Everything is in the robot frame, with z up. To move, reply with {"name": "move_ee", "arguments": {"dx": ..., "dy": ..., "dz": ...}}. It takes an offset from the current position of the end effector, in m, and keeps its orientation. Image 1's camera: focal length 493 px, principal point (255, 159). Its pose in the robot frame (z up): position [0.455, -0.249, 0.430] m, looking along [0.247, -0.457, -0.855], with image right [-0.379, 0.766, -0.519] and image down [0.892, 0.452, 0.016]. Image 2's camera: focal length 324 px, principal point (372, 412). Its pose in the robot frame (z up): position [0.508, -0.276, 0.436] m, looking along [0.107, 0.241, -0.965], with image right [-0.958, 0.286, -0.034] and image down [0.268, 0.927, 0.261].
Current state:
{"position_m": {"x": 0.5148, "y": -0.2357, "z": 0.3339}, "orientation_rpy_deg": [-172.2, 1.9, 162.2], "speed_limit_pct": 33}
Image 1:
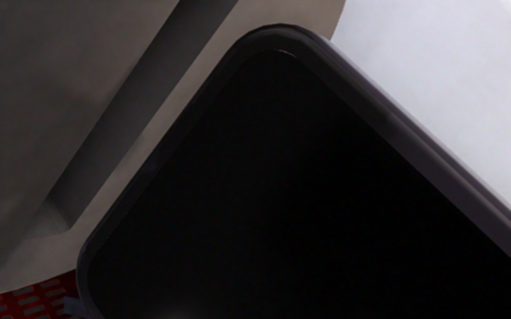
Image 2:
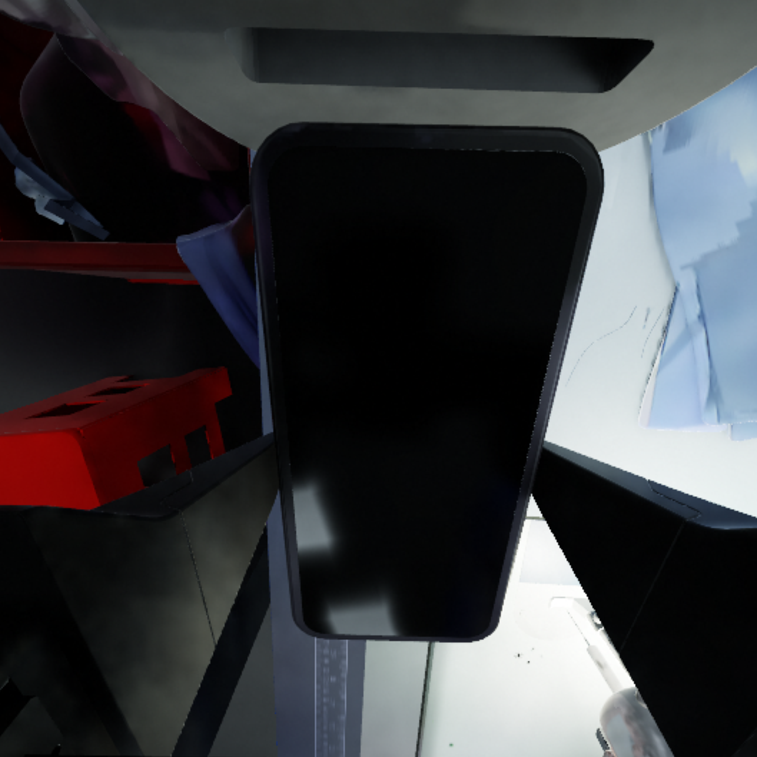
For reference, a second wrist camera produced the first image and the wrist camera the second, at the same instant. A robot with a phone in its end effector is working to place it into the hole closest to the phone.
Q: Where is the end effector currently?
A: {"x": 0.5148, "y": -0.2357, "z": 0.3339}
